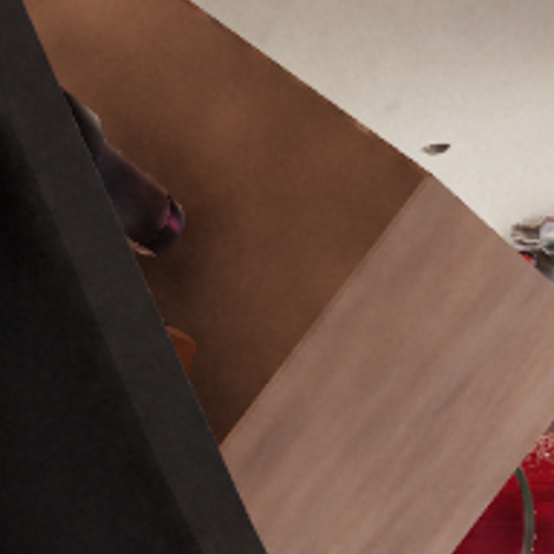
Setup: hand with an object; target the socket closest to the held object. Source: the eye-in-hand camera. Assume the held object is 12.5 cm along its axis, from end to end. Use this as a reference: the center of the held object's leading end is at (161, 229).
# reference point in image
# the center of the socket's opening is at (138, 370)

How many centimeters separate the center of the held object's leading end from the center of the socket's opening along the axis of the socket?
0.1 cm

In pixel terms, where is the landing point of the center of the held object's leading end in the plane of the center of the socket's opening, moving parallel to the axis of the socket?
(170, 234)

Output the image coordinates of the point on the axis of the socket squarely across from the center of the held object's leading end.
(129, 366)

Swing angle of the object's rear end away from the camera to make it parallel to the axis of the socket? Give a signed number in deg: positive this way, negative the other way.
-10.3

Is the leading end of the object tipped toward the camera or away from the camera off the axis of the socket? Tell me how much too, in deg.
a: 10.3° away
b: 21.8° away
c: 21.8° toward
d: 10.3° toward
d

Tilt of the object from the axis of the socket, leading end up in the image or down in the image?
Down

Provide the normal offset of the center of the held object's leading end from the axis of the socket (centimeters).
0.8
